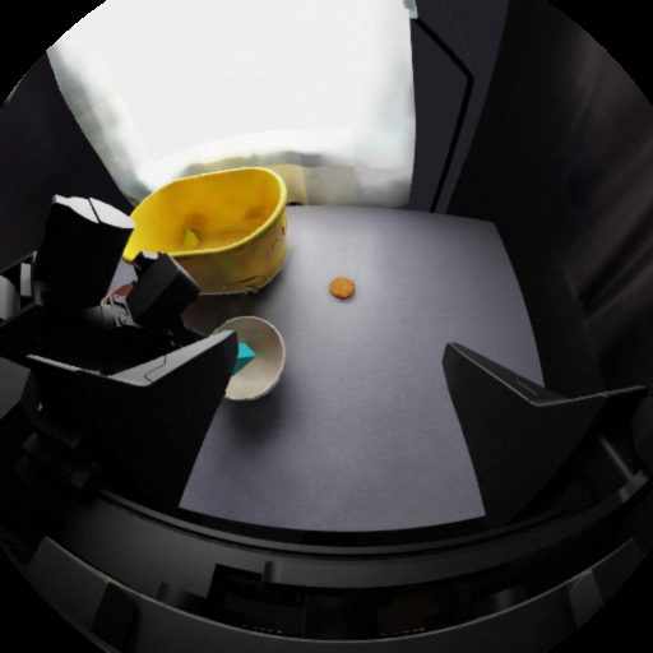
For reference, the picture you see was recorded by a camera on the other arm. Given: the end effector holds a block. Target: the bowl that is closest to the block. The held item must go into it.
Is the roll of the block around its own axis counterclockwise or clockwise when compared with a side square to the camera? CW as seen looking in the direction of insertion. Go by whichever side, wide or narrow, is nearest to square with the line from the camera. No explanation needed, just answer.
Counterclockwise
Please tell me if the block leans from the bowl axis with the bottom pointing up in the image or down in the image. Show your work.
Bottom at [238, 359]
10 mm back along its center line: [236, 355]
If it were straight, that would be at [236, 357]
The difference has a component of 1.5 px up in the image
At about 0.76 px/mm, that's 1.5 / 0.76 = 2.0 mm
Its tail end leans asin(2.0 / 10) = 12° that way, so its bottom points down in the image
Answer: Down
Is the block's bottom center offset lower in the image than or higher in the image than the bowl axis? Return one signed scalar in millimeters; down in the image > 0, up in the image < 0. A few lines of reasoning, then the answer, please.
Bottom at [238, 359], bowl at [241, 356]
Gap along the axis ≈ 9.5 mm
Pushed straight in, it lands at [241, 362]
Its miss has a component of 6.1 px down in the image
Scale that way ≈ 0.73 px/mm
Offset = 6.1 / 0.73 = 8.4 mm
Answer: 8.4
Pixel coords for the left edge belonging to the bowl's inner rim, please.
[203, 355]
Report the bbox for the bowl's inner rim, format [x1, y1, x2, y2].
[202, 317, 283, 398]
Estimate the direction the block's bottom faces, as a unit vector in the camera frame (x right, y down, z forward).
[0.06, 0.59, 0.80]
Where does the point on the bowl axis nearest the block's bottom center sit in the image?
[239, 353]
